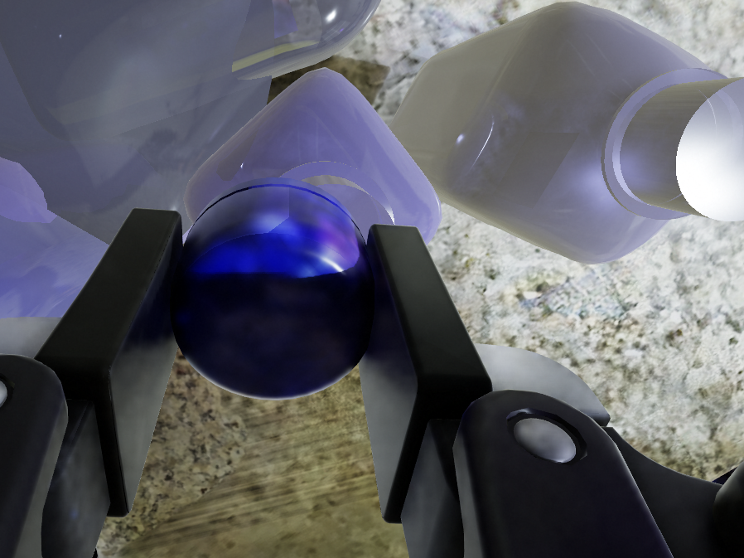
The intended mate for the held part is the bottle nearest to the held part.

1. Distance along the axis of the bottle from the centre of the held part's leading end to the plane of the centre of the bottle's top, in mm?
Unclear from nearly end-on: about 4 to 15 mm. A look from the side would help.

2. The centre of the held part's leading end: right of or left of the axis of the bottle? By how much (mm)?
Left, 10 mm

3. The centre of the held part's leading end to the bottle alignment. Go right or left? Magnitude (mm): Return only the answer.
Right, 10 mm
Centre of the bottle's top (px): (330, 253)
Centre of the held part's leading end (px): (276, 263)

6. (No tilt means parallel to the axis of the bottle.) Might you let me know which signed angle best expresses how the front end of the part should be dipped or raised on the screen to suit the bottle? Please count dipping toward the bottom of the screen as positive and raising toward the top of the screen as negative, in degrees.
+14°

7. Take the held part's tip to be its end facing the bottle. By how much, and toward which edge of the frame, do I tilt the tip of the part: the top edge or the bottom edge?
14° toward the bottom edge
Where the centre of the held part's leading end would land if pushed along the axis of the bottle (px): (277, 250)
